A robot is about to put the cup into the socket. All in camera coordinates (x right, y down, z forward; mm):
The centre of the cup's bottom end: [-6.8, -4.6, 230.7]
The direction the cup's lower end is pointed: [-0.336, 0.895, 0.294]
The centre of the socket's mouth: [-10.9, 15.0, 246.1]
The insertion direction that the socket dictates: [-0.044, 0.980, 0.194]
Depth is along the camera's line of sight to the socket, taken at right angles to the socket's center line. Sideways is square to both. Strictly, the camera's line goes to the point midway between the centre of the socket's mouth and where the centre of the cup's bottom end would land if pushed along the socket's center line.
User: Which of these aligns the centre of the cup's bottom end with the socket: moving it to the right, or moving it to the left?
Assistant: Left

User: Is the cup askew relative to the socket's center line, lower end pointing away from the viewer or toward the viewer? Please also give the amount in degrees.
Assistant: 7.4 degrees away

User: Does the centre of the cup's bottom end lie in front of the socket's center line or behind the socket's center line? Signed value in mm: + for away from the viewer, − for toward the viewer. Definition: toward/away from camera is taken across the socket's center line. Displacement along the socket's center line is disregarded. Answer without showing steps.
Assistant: -11.3

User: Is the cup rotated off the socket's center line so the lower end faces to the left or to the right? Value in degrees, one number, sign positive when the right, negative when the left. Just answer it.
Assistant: -16.9
